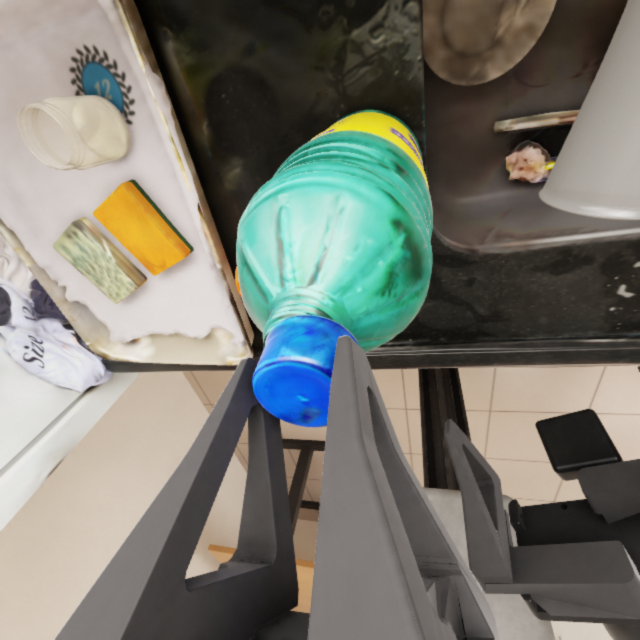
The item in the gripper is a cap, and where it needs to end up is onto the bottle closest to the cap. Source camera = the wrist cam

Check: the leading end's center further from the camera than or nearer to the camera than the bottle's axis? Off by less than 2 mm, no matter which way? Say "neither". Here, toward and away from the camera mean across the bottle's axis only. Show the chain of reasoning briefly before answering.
Leading end at (313, 353), bottle at (297, 353)
Gap along the axis ≈ 1.7 mm
Pushed straight on, it lands at (314, 349)
Its miss has a component of 9.3 px nearer to the camera
Scale that way ≈ 1.95 px/mm
Offset = 9.3 / 1.95 = 4.8 mm
Final answer: nearer
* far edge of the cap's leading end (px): (302, 383)
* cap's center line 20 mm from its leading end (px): (300, 396)
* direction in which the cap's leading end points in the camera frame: [0.19, -0.59, 0.78]
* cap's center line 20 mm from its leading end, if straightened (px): (299, 396)
